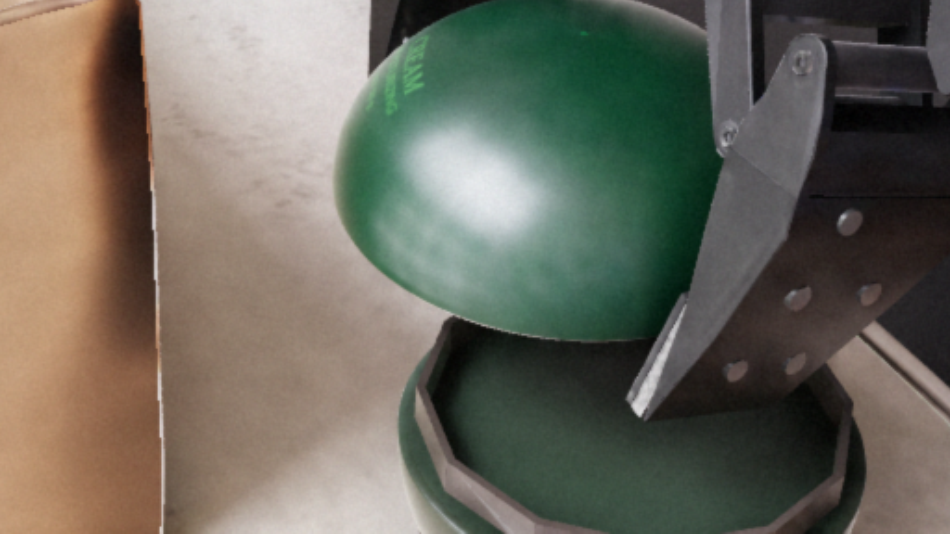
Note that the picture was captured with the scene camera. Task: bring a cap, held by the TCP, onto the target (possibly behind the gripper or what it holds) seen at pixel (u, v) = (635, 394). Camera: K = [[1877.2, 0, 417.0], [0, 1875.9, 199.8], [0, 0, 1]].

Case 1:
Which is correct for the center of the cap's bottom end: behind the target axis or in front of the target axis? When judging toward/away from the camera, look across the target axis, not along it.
Behind

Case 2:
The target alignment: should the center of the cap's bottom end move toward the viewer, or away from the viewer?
Toward

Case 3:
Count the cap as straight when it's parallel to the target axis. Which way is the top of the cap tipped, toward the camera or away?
toward

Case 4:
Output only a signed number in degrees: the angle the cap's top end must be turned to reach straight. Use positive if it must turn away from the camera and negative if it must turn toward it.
3.4

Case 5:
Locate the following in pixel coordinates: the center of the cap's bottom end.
[567, 188]

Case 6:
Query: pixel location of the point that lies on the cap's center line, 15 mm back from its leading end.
[576, 112]

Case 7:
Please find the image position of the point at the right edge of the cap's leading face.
[806, 218]

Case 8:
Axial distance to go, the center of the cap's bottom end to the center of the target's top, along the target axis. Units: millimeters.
26.4 mm

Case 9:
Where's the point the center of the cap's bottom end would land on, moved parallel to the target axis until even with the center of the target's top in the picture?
[553, 319]
